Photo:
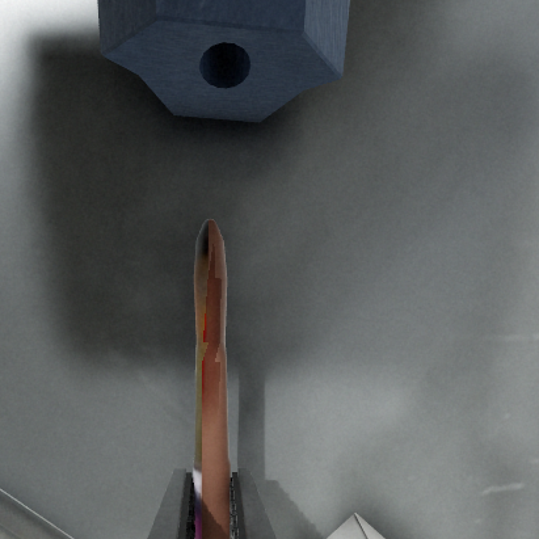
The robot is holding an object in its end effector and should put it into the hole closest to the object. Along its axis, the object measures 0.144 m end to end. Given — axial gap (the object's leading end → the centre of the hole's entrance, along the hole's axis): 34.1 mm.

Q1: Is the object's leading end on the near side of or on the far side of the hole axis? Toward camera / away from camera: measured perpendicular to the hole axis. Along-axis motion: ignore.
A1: Far side

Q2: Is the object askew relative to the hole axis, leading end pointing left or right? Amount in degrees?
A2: Left, 1°

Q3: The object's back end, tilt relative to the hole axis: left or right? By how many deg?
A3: Right, 1°

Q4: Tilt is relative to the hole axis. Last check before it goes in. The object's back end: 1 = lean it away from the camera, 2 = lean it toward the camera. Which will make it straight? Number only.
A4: 1

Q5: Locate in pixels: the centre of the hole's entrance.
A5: (224, 68)

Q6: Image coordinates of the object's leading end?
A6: (209, 222)

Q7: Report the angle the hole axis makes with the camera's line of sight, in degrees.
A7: 76°

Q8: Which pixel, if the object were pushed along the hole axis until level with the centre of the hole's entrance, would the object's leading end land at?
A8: (210, 69)
